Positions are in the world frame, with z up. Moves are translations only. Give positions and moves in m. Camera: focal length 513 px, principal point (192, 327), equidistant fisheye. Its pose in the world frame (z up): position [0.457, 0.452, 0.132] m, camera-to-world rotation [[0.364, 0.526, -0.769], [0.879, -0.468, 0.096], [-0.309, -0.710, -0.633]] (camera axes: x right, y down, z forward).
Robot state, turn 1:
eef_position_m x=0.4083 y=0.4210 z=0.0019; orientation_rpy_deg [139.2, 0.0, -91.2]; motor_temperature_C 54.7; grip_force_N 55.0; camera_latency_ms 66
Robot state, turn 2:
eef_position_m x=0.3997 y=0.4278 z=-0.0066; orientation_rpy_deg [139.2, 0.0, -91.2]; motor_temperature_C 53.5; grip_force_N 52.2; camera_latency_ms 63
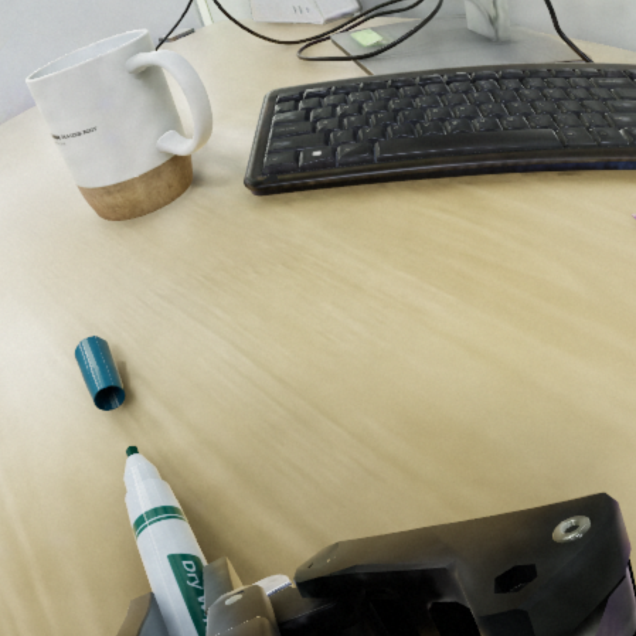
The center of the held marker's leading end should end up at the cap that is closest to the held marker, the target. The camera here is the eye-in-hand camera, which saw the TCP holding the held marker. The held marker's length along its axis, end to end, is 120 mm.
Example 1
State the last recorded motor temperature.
53.5 C

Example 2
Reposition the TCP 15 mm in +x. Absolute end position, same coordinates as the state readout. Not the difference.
x=0.4147 y=0.4278 z=-0.0066

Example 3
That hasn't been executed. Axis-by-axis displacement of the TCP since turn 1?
x=-0.0086 y=0.0068 z=-0.0085
